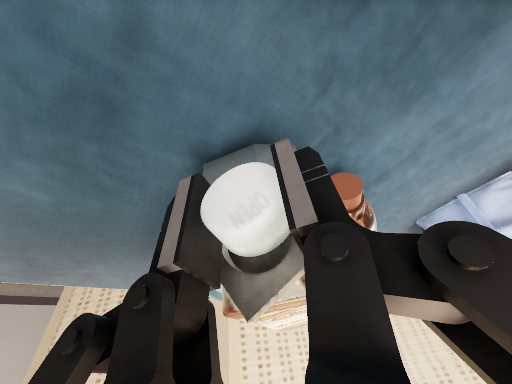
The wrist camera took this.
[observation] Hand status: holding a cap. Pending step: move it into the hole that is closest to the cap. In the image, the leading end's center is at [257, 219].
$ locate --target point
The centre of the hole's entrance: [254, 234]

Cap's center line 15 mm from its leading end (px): [239, 194]
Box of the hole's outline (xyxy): [219, 200, 292, 274]
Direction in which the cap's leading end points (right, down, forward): [0.40, 0.64, 0.66]
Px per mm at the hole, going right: 2.3
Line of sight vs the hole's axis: 20°
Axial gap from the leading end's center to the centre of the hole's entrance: 10.9 mm
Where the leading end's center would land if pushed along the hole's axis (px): [262, 227]
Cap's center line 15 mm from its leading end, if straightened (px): [246, 204]
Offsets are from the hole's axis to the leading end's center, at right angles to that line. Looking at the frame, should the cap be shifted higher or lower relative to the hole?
Lower
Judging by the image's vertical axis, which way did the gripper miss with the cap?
Up
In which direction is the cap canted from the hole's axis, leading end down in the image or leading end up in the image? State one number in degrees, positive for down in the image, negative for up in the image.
+17
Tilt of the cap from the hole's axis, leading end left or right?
Right
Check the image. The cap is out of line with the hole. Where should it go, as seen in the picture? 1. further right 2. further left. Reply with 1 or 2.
2
